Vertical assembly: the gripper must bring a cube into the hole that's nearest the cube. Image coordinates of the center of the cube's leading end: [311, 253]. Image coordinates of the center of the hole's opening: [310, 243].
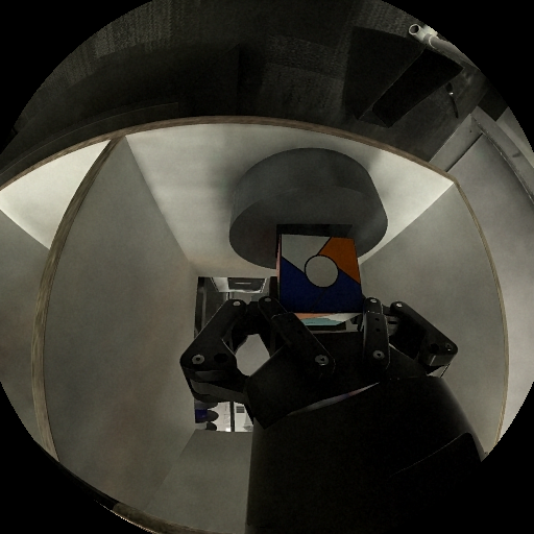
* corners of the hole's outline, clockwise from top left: [276, 224], [353, 224], [333, 256], [275, 258]
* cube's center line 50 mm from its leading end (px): [313, 311]
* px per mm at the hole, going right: 1.2
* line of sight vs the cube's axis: 62°
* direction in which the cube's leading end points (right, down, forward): [0.04, -0.91, 0.41]
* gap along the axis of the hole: 8 mm
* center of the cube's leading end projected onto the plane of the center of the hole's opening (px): [310, 244]
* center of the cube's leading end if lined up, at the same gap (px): [311, 251]

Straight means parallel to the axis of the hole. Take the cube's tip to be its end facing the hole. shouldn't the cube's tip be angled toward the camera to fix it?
yes

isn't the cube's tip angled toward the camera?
no

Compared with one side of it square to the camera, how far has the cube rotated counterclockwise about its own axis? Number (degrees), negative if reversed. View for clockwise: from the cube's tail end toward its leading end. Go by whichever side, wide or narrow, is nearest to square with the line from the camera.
-13

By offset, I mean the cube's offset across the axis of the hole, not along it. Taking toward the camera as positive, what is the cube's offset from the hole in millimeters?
-3 mm

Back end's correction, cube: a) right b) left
a
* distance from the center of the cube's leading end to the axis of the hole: 3 mm
